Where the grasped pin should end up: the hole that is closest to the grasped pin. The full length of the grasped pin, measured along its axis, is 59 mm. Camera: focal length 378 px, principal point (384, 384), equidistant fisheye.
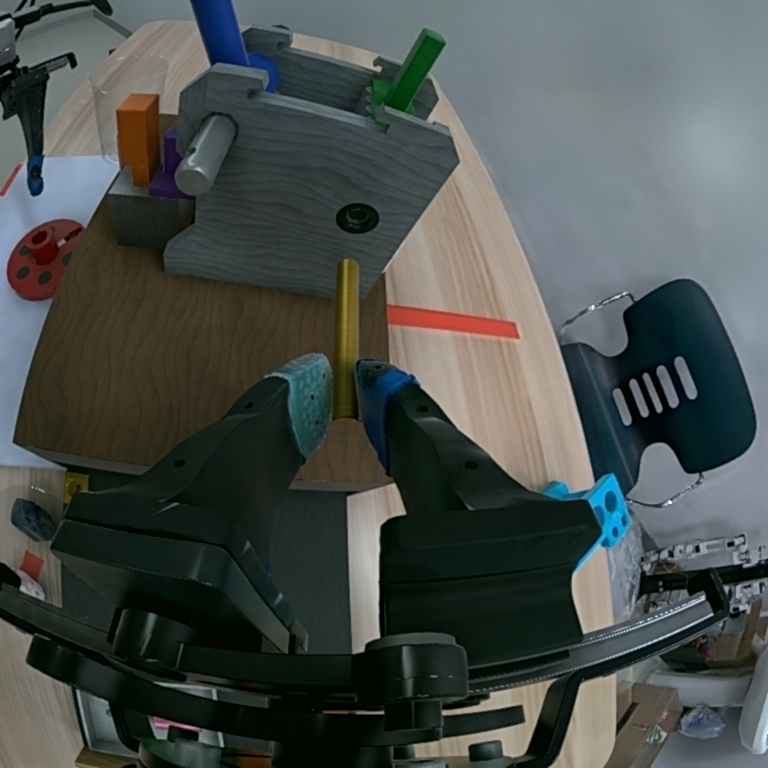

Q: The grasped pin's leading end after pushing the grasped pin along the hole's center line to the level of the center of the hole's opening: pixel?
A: (350, 218)
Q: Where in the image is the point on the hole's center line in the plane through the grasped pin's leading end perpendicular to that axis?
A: (355, 265)
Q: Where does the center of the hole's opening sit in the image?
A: (357, 218)
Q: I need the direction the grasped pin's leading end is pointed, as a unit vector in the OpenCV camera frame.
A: [-0.03, -0.93, 0.38]
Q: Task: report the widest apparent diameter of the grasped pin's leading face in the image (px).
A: 22 px
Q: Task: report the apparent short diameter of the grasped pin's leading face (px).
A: 14 px
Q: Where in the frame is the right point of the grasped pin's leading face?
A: (358, 265)
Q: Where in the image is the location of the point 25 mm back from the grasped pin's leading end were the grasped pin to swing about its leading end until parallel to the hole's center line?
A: (345, 322)
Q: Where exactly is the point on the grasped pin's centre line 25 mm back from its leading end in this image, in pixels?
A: (346, 322)
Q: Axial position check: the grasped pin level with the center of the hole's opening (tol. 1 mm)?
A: No
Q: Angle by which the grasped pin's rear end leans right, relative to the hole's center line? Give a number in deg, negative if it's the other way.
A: 1
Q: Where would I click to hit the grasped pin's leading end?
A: (347, 265)
